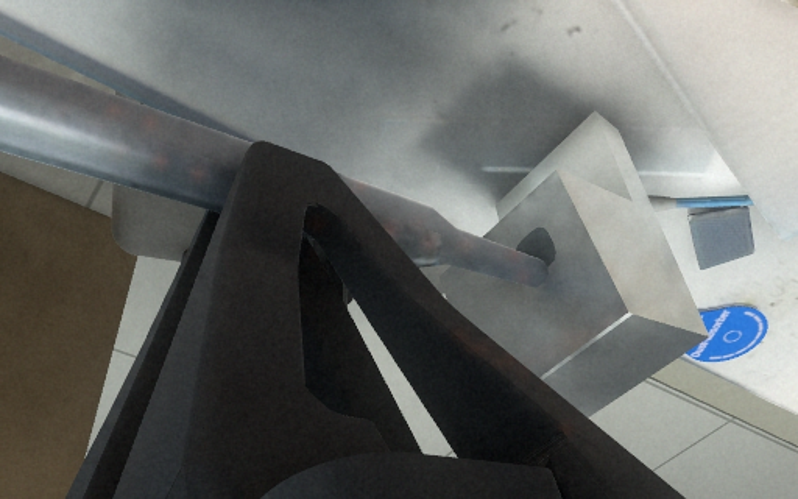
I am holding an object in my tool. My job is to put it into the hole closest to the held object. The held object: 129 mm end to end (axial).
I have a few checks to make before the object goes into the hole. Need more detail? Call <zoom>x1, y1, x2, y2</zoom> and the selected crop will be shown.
<zoom>430, 180, 620, 370</zoom>
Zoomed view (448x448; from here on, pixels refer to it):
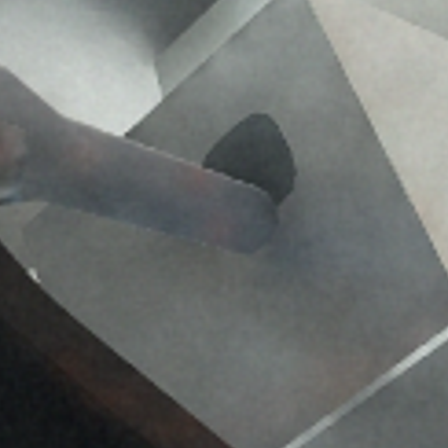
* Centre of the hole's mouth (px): (247, 173)
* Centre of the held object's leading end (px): (257, 223)
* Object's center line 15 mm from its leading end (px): (140, 186)
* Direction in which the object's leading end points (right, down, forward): [0.77, 0.23, 0.59]
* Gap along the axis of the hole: 1.1 mm
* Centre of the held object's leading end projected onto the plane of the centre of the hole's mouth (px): (265, 226)
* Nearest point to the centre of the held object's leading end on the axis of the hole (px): (238, 171)
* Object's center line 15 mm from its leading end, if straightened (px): (143, 188)
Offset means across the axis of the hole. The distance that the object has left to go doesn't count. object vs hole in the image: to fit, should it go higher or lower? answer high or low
high
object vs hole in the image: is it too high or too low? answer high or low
low
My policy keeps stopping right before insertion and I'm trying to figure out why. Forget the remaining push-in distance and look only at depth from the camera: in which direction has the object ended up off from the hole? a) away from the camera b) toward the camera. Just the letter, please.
b
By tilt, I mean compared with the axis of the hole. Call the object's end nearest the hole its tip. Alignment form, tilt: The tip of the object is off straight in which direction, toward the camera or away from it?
The tip is off straight by 2° toward the camera.
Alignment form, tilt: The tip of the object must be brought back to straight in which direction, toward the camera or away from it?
The tip must be brought back 2° away from the camera.
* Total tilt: 2°
